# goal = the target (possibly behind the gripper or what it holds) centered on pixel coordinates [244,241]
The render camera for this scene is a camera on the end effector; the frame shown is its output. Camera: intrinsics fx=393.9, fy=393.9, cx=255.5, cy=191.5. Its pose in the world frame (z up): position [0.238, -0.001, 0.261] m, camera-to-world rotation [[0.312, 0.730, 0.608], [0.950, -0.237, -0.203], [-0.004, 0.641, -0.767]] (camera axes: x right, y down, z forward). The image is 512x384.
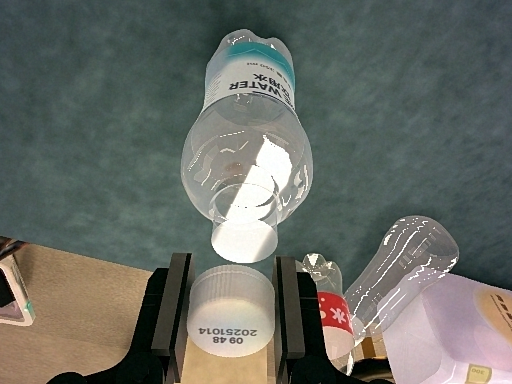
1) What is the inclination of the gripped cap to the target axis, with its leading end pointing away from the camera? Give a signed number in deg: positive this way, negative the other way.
9
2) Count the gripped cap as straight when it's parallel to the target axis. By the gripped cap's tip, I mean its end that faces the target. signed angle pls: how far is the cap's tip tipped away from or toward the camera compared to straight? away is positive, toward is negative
+9°
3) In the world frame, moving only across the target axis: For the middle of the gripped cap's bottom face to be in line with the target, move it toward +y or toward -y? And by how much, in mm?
7.0 mm +y
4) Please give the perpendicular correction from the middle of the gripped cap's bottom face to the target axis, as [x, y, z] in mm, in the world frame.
[-8.6, 7.0, 0.0]
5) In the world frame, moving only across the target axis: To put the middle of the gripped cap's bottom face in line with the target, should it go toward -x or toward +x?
-x
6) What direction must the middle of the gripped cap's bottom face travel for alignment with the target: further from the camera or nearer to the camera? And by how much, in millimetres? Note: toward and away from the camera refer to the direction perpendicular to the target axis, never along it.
10.6 mm nearer
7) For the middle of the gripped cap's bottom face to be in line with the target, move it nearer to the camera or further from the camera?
Nearer
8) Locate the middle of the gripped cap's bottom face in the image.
[232, 296]
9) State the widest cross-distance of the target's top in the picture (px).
66
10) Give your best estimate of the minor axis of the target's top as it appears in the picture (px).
45
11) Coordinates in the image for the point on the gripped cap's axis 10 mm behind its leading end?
[231, 318]
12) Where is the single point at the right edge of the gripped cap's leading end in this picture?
[275, 298]
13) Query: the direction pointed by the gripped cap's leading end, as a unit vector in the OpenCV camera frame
[-0.01, -0.51, 0.86]
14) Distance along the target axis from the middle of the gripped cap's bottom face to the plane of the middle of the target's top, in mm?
17.1 mm
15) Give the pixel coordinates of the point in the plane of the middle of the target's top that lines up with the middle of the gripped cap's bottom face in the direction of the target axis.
[234, 259]
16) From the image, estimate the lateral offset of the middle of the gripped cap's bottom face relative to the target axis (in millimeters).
11.1
